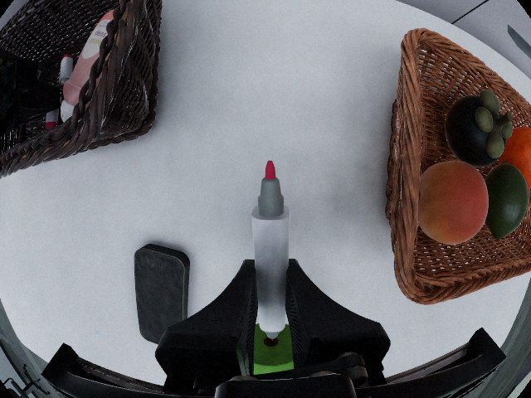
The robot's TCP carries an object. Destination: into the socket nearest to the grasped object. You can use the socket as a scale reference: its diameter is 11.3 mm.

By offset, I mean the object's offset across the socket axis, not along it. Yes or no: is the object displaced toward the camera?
Yes

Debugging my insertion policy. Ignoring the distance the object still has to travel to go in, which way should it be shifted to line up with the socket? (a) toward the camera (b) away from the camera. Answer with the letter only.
b

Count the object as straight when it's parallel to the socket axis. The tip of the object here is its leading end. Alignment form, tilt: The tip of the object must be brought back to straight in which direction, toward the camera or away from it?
The tip must be brought back 16° toward the camera.
